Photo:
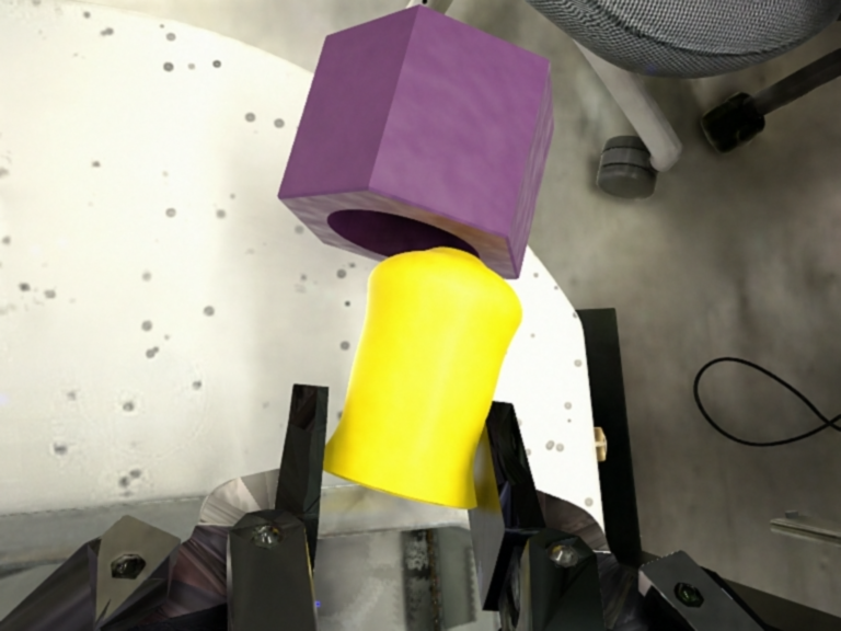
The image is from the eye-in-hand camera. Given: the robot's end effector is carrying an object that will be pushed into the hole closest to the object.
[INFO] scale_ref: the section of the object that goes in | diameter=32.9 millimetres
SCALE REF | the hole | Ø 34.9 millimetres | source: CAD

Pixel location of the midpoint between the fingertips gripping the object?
(398, 427)
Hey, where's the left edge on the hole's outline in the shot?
(327, 221)
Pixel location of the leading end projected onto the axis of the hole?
(400, 249)
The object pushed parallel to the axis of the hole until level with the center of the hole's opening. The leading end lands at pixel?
(460, 243)
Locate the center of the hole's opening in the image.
(403, 241)
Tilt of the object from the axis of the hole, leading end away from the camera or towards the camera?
towards
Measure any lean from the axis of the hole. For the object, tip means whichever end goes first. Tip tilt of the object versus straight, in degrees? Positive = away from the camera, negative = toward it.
-4°
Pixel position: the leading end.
(457, 252)
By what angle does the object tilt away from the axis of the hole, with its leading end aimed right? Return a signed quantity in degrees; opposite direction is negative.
1
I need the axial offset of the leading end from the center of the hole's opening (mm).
2 mm
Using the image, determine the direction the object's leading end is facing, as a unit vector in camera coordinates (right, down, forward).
[0.26, -0.96, 0.12]
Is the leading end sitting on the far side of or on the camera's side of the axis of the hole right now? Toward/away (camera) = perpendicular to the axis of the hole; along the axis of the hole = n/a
camera's side
